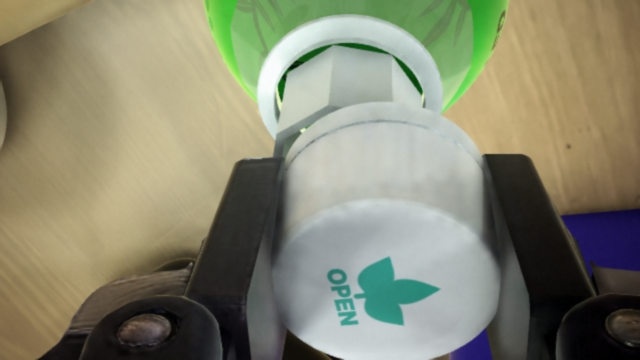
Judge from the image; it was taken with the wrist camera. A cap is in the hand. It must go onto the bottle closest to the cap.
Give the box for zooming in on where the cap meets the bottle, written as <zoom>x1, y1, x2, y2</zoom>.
<zoom>190, 0, 530, 340</zoom>
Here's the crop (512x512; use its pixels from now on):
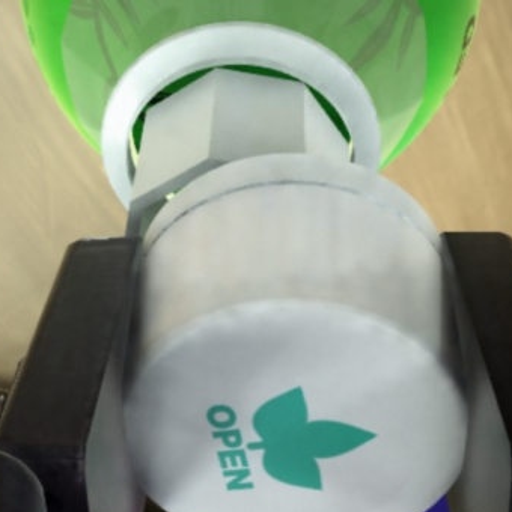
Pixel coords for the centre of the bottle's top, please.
[234, 256]
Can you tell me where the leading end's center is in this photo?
[290, 281]
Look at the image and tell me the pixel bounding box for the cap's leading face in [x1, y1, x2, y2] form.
[138, 151, 447, 391]
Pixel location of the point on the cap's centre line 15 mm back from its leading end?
[291, 392]
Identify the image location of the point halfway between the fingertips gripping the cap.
[290, 322]
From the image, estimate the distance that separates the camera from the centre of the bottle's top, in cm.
11.3 cm
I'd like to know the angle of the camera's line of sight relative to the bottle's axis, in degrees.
40°
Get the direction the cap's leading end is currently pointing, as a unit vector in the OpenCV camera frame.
[0.07, -0.63, 0.77]
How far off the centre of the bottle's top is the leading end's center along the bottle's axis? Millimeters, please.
6.3 mm
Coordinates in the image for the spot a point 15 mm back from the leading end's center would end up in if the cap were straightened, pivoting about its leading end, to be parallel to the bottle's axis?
[291, 395]
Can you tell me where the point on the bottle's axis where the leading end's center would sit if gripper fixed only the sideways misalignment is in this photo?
[231, 297]
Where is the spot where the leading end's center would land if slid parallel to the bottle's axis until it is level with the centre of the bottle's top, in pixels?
[290, 240]
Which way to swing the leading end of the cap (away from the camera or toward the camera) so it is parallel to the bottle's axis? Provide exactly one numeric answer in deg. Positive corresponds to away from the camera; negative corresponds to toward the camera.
-1
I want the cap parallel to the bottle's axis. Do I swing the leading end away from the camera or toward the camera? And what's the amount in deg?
Toward, 1°
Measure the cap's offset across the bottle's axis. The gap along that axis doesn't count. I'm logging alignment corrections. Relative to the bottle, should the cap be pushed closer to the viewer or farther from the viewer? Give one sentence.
It should be pushed farther from the viewer.
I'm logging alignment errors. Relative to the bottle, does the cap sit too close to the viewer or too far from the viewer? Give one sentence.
It sits too close to the viewer.
